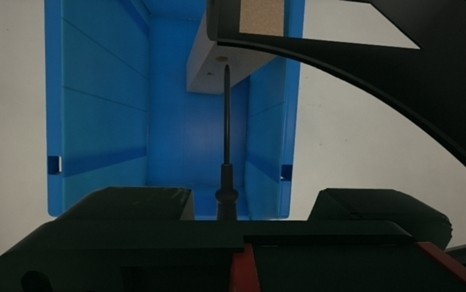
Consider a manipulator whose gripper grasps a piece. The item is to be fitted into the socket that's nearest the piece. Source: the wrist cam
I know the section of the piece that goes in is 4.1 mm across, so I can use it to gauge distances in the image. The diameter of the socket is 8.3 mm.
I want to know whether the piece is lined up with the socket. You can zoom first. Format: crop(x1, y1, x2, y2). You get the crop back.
crop(190, 10, 290, 110)
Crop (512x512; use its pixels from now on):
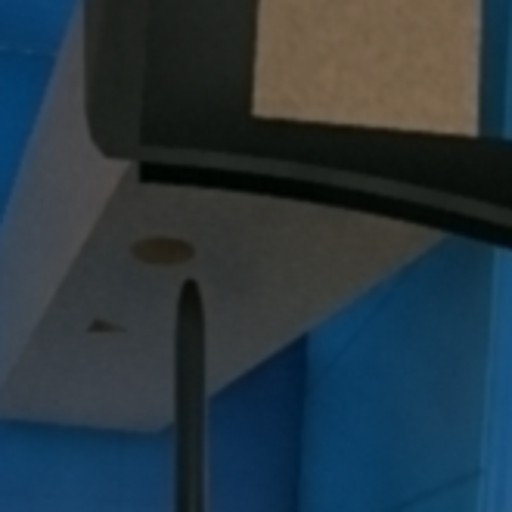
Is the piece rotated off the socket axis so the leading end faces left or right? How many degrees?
0°
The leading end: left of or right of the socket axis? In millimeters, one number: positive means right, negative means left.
3.4
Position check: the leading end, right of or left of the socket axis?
Right
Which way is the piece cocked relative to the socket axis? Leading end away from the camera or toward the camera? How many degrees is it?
Toward, 1°
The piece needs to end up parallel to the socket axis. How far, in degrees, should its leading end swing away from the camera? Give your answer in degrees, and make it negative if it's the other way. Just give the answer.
1
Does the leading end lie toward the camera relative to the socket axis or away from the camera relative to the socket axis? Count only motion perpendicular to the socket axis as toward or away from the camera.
Toward
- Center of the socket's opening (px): (163, 251)
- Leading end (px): (190, 279)
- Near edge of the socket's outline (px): (162, 237)
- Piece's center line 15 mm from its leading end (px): (190, 401)
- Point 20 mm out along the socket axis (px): (162, 412)
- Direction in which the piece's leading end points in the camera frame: [0.00, -1.00, -0.08]
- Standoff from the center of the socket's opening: 3.9 mm
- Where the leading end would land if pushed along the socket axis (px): (190, 247)
